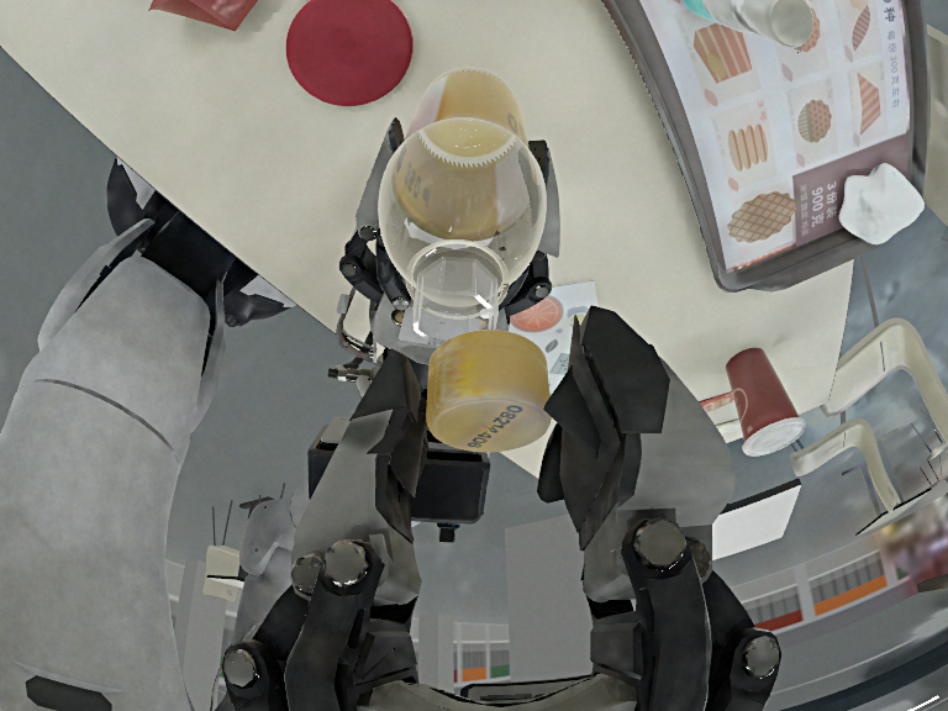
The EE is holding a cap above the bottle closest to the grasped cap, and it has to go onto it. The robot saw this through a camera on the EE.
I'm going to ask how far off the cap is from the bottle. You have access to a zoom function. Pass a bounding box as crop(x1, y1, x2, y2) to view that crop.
crop(350, 250, 640, 540)
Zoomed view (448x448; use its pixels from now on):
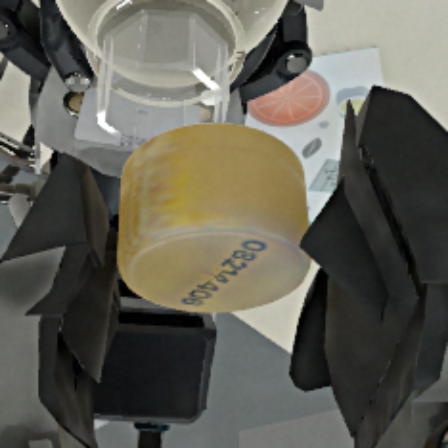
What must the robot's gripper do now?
Shift the cap 8.6 mm left and 1.1 mm closer to the camera. Then slide it straight on.
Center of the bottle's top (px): [161, 111]
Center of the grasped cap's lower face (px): [213, 180]
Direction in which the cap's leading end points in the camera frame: [0.00, -0.79, 0.61]
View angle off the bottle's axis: 47°
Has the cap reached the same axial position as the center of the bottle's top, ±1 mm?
No
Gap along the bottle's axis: 14.0 mm
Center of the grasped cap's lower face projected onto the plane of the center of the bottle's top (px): [211, 116]
